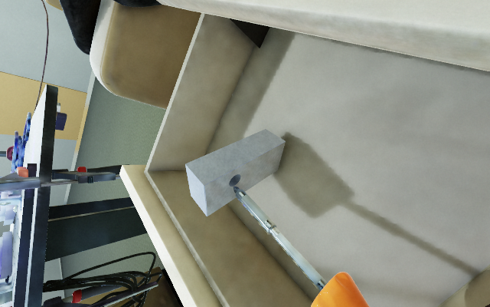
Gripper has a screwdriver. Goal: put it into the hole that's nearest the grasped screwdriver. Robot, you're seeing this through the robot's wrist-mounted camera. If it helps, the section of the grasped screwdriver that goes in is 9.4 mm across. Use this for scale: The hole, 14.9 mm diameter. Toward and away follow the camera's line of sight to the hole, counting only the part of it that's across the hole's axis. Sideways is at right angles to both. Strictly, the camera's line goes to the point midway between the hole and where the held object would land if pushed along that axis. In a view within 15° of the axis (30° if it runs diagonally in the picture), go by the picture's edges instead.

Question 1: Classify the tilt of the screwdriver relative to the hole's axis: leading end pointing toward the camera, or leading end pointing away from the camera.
away

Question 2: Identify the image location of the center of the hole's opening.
[235, 180]

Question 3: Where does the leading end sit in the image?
[233, 186]

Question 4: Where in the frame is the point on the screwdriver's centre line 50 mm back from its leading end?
[265, 222]

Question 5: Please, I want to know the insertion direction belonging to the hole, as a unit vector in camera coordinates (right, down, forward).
[-0.66, -0.52, 0.55]

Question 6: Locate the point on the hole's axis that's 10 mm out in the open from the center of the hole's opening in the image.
[241, 186]

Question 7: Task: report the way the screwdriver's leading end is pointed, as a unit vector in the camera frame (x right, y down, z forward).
[-0.55, -0.43, 0.72]

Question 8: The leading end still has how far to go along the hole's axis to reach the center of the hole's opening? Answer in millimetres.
2.6 mm

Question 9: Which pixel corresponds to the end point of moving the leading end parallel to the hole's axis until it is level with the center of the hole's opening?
[231, 184]

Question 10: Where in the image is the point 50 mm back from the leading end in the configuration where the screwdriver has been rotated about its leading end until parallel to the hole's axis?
[271, 223]
